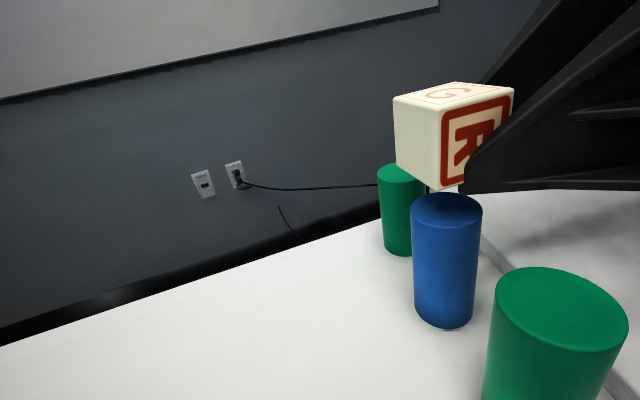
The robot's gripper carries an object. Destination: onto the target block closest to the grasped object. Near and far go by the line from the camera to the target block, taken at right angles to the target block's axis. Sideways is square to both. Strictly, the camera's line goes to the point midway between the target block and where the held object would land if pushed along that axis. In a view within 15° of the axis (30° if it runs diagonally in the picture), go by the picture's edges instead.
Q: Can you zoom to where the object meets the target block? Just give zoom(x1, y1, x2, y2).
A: zoom(350, 40, 570, 260)
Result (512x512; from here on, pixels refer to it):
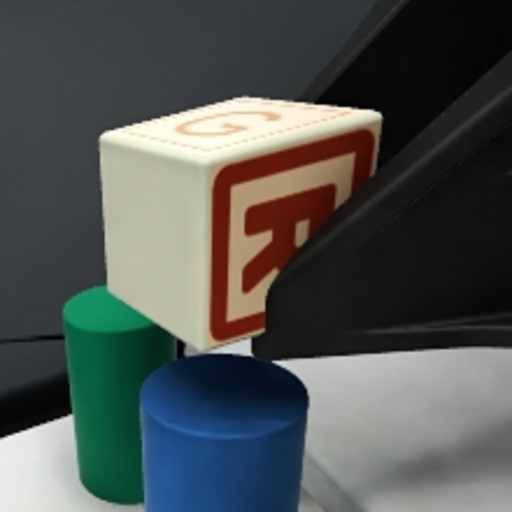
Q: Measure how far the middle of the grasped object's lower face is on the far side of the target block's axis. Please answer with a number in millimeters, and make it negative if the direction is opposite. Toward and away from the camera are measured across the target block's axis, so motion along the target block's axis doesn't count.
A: -0.1
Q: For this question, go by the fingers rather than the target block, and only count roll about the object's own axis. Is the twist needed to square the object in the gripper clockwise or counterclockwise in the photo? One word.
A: clockwise
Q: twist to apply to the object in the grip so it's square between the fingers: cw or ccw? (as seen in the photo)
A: cw
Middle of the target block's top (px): (220, 390)
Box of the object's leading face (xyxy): [105, 255, 362, 357]
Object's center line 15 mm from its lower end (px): (222, 214)
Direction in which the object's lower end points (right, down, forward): [0.19, 0.86, 0.47]
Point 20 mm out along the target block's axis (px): (223, 289)
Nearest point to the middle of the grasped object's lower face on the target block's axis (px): (222, 299)
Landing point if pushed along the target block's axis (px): (219, 390)
